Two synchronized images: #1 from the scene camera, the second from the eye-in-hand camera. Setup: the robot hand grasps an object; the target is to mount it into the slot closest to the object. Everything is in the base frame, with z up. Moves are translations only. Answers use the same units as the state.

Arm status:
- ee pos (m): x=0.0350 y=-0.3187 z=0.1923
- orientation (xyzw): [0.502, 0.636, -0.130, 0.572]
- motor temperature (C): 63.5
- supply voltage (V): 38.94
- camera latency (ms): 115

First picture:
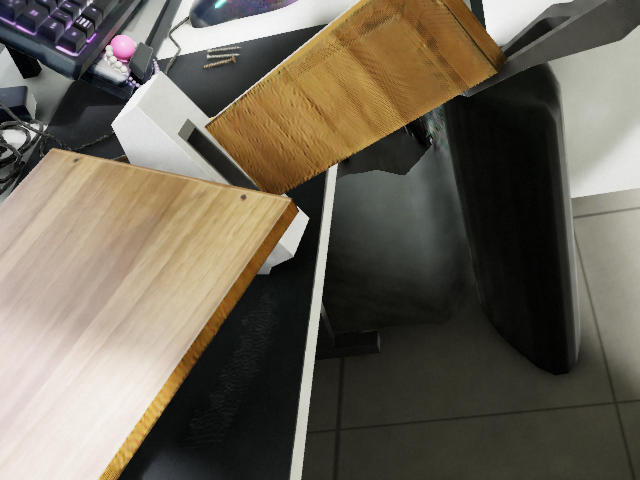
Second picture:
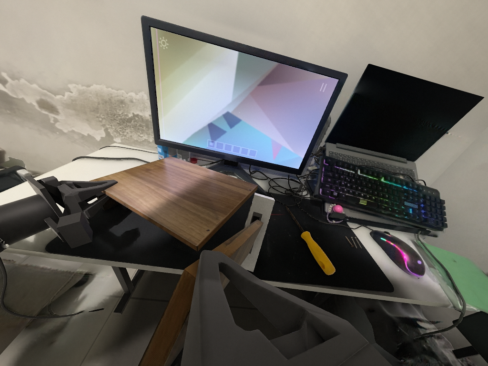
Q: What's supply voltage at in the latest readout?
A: 38.94 V
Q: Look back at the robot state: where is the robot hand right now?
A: x=0.0350 y=-0.3187 z=0.1923
